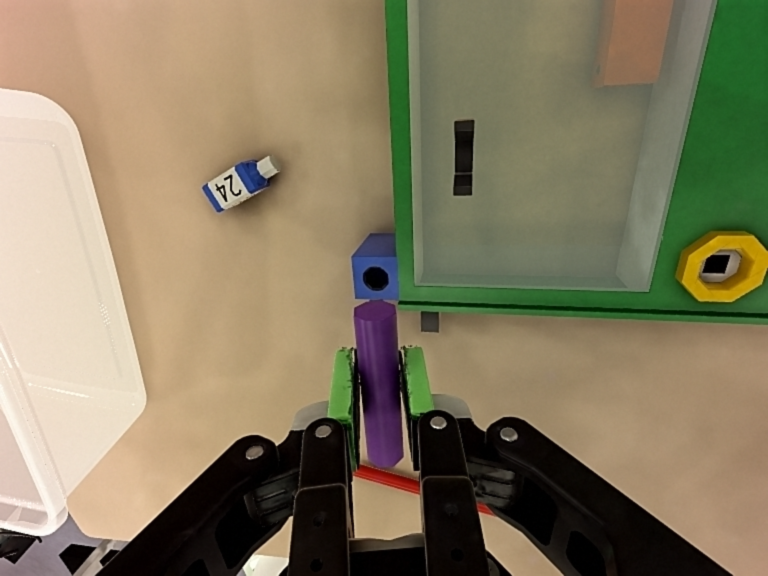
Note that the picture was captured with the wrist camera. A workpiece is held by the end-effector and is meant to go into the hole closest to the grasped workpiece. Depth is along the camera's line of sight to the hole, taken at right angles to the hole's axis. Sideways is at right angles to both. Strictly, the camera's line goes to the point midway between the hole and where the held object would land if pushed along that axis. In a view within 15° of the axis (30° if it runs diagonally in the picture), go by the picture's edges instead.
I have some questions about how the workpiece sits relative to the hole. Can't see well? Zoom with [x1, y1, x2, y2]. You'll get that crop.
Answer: [320, 250, 420, 350]
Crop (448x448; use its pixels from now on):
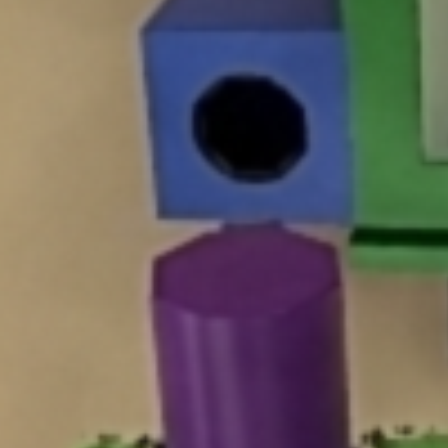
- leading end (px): (253, 241)
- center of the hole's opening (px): (249, 129)
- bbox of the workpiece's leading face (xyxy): [223, 213, 282, 268]
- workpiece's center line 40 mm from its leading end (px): (261, 410)
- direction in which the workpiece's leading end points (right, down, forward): [-0.04, -0.40, 0.91]
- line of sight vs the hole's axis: 26°
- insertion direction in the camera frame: [0.19, -0.40, 0.89]
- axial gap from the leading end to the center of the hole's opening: 18 mm
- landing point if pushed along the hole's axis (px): (282, 181)

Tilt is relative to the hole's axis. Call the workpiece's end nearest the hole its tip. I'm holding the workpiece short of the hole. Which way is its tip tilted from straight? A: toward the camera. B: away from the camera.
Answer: B

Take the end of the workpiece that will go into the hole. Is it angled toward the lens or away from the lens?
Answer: Away from the lens

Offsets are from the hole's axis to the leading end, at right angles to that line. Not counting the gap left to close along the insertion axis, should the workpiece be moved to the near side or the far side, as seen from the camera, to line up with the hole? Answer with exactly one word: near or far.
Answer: near

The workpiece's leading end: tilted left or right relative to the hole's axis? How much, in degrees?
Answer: left, 12°

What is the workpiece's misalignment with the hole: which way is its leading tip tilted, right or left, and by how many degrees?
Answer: Left, 12 degrees

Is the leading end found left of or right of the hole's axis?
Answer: right
